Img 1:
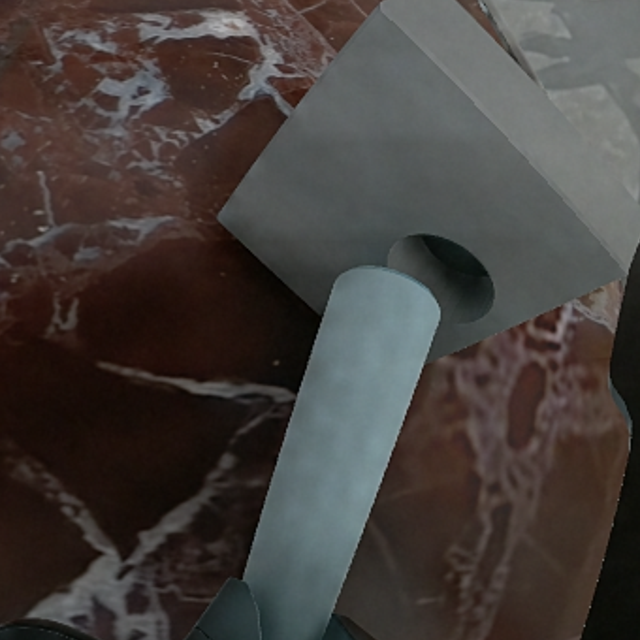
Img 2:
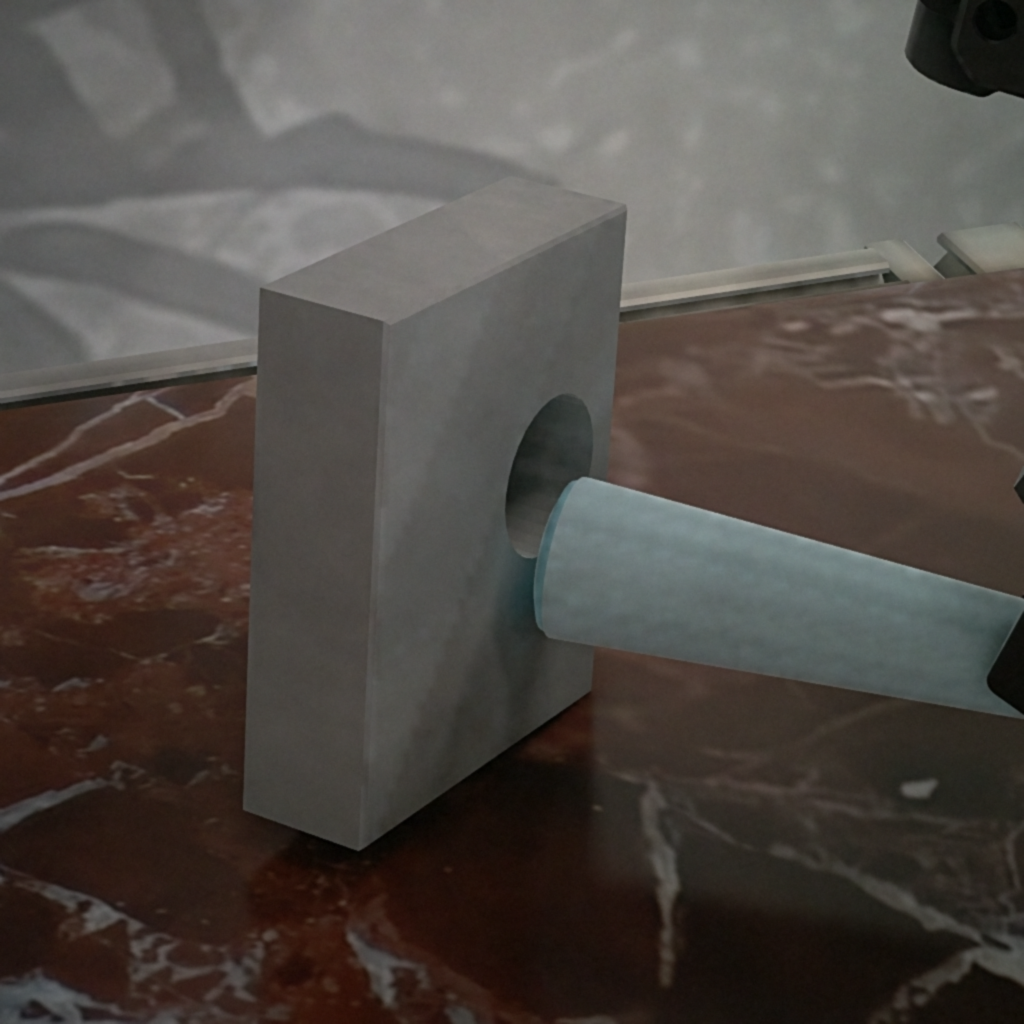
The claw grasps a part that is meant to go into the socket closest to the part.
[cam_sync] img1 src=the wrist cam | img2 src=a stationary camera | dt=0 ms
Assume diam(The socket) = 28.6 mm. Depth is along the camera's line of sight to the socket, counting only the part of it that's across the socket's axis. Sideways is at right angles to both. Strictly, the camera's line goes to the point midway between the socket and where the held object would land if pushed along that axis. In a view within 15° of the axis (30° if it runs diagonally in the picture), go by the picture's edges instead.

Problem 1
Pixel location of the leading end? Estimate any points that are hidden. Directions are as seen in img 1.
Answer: [390, 292]

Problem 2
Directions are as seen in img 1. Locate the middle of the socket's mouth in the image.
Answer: [439, 281]

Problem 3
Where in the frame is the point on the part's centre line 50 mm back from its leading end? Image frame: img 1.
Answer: [326, 479]

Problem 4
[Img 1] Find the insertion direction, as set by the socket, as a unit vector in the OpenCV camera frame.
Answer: [0.41, -0.64, 0.64]

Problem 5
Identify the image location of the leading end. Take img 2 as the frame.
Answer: [550, 553]

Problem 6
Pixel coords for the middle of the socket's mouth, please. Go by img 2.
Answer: [549, 475]

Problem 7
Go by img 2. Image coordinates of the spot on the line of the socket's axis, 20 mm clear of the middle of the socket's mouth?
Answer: [653, 505]

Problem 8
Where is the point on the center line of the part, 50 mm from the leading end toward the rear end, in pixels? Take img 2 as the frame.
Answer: [839, 618]

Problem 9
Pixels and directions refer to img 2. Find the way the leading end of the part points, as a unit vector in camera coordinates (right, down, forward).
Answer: [-0.95, -0.21, 0.24]

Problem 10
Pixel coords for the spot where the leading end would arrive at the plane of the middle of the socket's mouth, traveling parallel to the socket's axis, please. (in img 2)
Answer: [528, 546]

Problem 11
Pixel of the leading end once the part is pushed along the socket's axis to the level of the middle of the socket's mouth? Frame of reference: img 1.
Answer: [397, 281]

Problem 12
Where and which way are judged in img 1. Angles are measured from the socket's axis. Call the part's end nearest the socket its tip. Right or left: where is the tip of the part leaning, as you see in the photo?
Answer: left

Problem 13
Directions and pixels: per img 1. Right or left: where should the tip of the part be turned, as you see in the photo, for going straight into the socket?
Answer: right

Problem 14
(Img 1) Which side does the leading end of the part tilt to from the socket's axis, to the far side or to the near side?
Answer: near side

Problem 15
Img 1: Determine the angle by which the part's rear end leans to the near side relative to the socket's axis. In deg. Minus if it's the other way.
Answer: -7

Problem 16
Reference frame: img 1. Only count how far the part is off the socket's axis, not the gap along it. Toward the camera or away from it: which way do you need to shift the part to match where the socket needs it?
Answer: Toward

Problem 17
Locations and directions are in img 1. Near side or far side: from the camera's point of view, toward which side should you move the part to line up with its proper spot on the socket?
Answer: Near side

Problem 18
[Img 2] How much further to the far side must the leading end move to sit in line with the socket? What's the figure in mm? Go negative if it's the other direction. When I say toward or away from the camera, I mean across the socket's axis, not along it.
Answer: 0.3

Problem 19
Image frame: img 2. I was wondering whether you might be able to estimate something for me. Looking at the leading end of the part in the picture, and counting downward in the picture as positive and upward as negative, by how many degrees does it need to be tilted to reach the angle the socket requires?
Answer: -4°

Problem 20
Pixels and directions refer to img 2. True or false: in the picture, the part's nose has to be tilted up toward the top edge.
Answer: True
